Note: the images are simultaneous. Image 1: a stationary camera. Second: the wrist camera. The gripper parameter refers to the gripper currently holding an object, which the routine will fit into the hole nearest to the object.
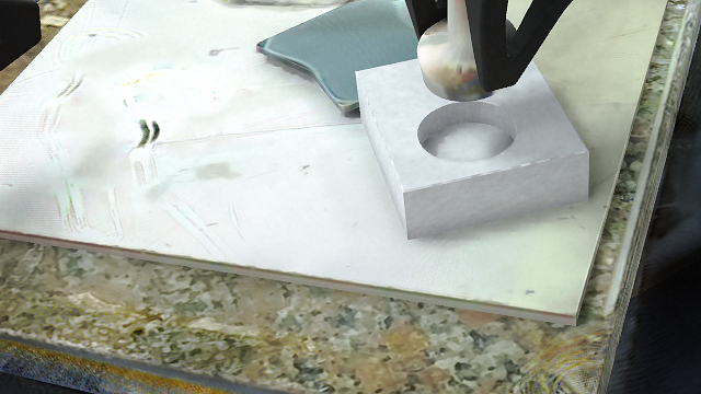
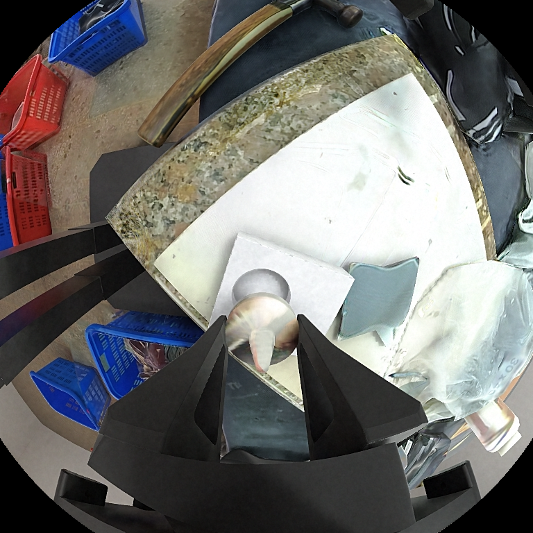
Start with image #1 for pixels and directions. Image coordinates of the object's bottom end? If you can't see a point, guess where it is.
[472, 69]
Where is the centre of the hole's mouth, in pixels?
[467, 130]
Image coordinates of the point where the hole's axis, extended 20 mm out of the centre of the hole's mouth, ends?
[464, 88]
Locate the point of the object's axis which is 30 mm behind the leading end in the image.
[459, 6]
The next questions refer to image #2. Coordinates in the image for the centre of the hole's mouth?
[261, 297]
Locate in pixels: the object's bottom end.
[262, 324]
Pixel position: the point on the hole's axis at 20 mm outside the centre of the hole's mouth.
[261, 312]
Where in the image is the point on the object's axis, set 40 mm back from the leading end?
[262, 367]
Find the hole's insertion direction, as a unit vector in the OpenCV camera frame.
[-0.04, -0.30, 0.95]
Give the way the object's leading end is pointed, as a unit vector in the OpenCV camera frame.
[-0.02, -0.15, 0.99]
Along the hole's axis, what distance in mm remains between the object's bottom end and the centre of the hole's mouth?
27.0 mm
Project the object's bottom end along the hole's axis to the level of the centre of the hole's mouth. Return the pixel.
[261, 302]
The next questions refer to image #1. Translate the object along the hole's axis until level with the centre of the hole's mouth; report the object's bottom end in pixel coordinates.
[475, 126]
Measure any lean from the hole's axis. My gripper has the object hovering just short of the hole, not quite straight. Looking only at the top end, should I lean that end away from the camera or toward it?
Away from the camera.
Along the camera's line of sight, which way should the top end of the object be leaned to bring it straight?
Away from the camera
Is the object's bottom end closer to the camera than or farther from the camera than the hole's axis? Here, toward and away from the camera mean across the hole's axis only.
farther
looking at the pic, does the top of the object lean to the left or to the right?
left
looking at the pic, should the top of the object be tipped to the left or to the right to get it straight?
right
